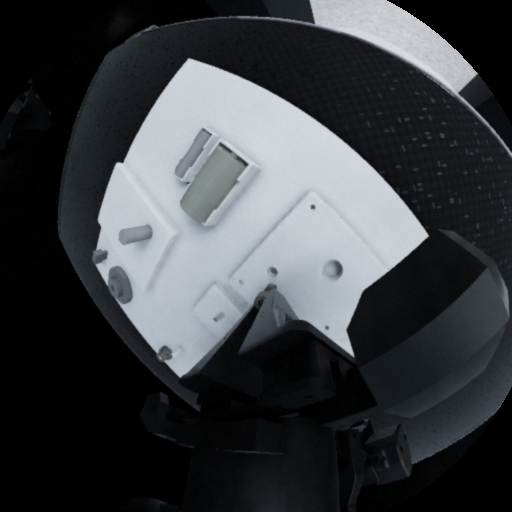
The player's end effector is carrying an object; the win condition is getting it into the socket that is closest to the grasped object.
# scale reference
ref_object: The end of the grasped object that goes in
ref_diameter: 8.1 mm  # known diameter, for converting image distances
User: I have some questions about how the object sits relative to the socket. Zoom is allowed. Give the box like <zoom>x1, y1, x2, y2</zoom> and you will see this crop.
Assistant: <zoom>230, 220, 330, 320</zoom>
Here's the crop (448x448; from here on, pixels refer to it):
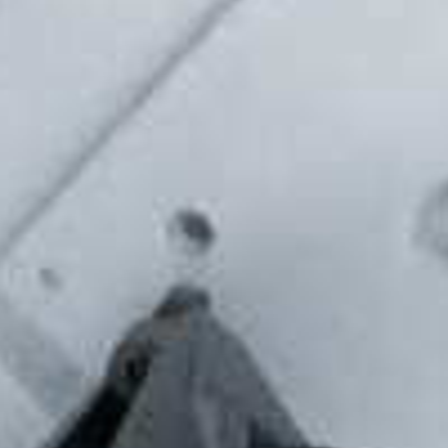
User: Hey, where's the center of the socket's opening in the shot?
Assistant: (189, 234)
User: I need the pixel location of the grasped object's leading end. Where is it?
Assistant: (187, 301)
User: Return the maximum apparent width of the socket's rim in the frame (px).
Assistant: 48 px
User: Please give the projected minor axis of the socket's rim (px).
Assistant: 43 px
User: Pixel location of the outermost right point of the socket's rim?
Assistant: (212, 237)
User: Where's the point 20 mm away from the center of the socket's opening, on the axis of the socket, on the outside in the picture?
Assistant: (155, 270)
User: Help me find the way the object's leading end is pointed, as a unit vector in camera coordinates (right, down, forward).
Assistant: [0.29, -0.26, 0.92]
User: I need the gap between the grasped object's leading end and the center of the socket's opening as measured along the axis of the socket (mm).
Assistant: 9 mm
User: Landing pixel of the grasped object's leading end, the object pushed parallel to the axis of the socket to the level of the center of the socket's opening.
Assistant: (201, 283)
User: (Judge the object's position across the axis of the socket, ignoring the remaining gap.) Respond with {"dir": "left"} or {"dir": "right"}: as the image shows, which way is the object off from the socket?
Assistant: {"dir": "right"}
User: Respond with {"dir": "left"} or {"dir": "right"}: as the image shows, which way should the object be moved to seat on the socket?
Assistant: {"dir": "left"}
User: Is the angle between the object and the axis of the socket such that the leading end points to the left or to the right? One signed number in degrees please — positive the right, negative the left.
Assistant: -4
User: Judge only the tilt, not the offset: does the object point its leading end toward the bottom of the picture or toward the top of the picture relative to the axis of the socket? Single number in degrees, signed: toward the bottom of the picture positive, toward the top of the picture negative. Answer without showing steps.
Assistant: -2
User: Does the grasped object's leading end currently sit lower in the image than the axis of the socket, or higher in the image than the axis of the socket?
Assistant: lower
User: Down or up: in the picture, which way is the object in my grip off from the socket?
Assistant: down
